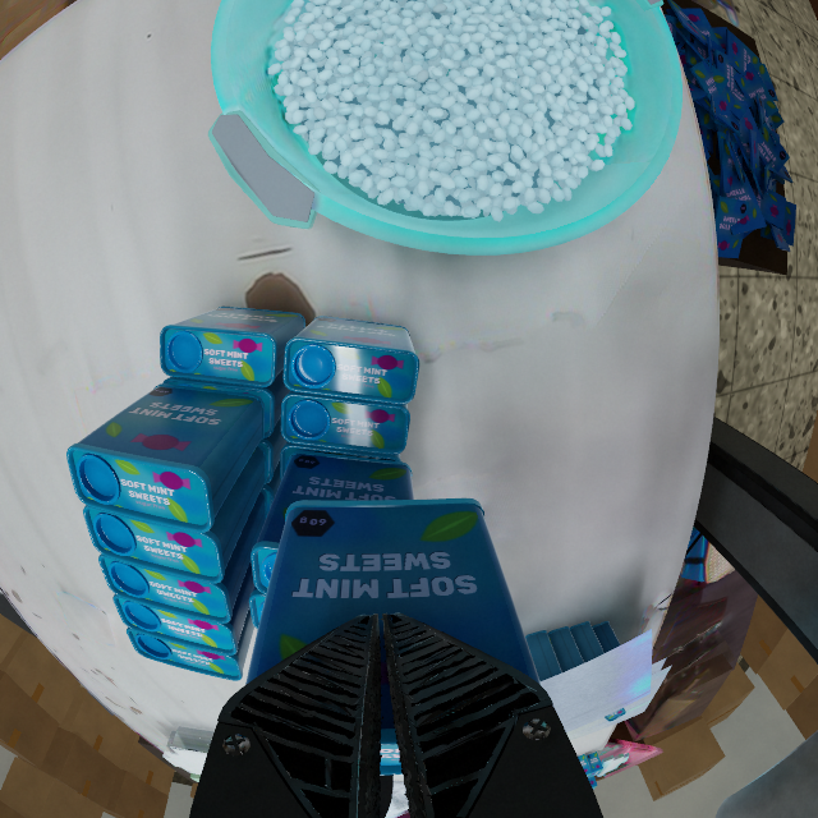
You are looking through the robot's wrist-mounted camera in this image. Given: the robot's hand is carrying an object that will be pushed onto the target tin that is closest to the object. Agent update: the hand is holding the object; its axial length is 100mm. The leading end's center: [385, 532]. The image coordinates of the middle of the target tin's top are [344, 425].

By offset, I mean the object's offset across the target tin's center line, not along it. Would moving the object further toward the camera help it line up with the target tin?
Yes
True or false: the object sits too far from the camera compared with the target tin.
True
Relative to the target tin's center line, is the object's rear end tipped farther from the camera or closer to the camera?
farther
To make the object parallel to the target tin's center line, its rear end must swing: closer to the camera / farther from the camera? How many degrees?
closer, 3 degrees
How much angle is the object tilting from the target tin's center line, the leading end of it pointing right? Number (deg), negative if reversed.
0
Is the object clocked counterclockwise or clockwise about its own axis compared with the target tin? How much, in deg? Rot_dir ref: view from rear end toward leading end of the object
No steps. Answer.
counterclockwise, 8 degrees
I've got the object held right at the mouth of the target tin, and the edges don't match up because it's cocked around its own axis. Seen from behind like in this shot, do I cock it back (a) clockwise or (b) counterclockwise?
a
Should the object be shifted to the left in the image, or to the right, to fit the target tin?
It should be shifted to the left.
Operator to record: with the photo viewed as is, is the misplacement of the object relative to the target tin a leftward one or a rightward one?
Rightward
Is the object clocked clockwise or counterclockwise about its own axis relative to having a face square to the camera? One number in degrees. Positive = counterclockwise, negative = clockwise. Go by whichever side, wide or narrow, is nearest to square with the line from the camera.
-1
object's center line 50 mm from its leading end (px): [389, 625]
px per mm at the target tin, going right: 1.5
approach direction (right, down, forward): [-0.08, -0.35, 0.93]
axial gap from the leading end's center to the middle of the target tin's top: 100.4 mm
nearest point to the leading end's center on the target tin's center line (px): [328, 518]
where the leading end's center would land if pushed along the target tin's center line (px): [381, 436]
